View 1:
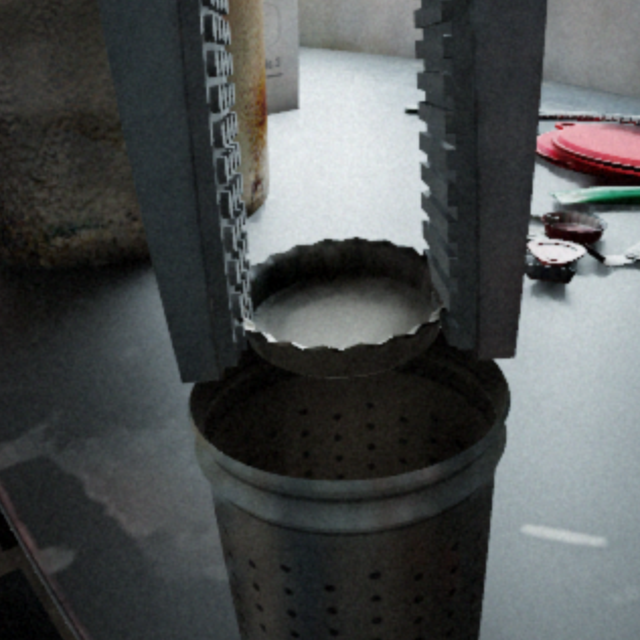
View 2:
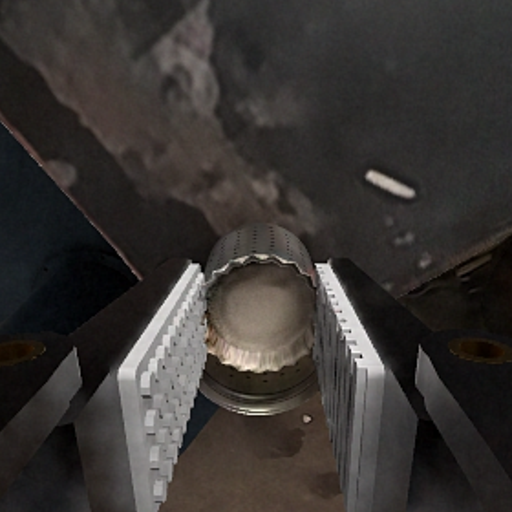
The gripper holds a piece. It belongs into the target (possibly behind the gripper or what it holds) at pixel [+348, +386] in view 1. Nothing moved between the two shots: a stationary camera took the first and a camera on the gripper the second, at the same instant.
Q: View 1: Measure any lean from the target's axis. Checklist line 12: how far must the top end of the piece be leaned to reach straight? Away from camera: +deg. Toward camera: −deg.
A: 5°
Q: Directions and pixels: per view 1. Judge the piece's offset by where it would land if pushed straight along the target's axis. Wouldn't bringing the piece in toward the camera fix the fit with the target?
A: Yes
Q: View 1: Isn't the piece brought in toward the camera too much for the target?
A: No
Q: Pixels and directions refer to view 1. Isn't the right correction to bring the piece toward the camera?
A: Yes
